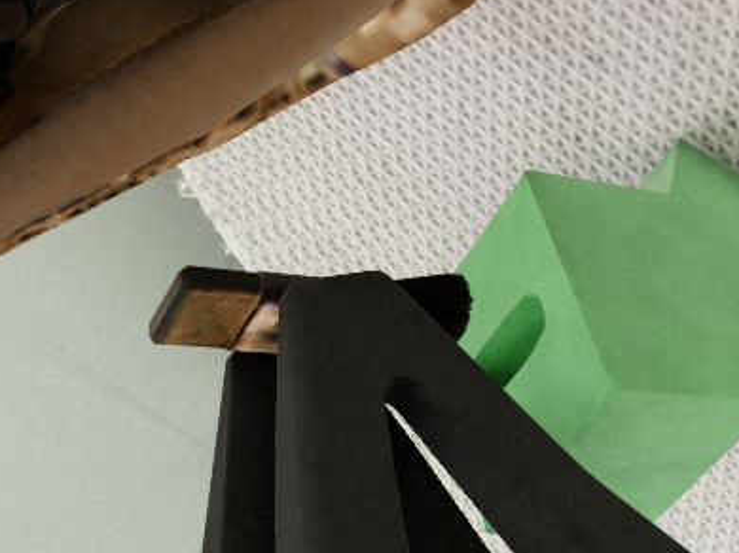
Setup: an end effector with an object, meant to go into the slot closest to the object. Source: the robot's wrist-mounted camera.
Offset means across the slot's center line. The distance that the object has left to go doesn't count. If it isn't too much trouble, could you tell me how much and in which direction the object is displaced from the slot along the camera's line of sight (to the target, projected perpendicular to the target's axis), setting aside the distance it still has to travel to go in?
10 mm toward the camera
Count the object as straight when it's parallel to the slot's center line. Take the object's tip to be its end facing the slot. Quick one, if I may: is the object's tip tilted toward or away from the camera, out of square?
Away
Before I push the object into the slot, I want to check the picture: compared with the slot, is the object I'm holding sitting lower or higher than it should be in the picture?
higher
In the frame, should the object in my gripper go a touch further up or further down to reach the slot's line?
down
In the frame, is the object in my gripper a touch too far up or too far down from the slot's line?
up
